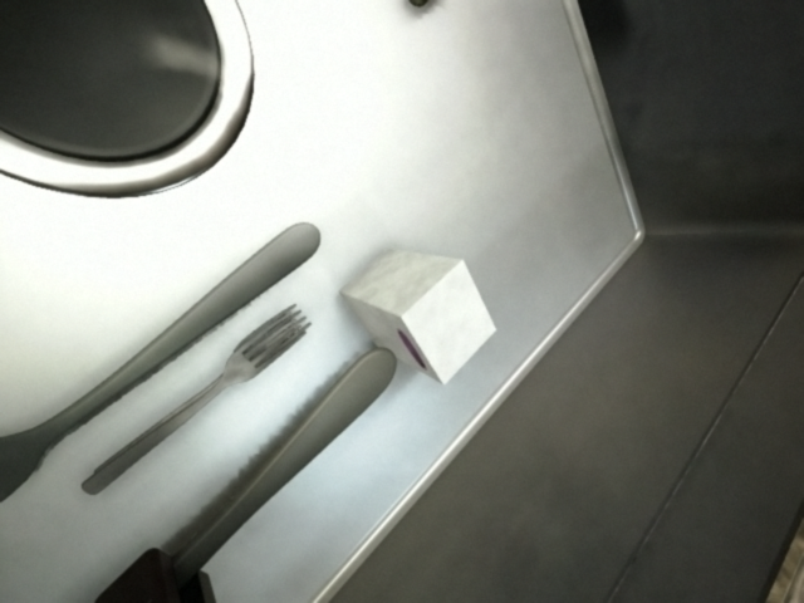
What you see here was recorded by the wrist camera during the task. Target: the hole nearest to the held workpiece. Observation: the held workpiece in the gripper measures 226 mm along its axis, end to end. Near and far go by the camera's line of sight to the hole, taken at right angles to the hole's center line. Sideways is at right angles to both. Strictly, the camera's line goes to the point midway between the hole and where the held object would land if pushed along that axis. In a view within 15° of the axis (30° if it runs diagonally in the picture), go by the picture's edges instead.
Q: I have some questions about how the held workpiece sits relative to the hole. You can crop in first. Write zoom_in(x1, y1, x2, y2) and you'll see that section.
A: zoom_in(290, 280, 530, 520)
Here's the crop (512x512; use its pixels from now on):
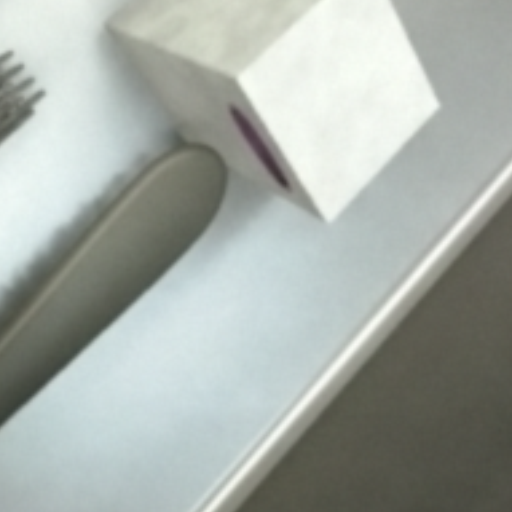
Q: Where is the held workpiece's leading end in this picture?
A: (219, 154)
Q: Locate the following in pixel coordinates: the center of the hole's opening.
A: (259, 148)
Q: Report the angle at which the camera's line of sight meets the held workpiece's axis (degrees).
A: 78°
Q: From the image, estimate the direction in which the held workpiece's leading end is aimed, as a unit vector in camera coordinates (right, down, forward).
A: [0.69, -0.65, 0.31]
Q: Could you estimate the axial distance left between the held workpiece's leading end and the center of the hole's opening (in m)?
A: 0.0066 m
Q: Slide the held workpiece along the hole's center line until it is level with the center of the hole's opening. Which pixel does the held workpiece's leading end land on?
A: (244, 131)
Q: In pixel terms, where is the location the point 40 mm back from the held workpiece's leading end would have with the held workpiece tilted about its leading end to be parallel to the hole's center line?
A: (58, 309)
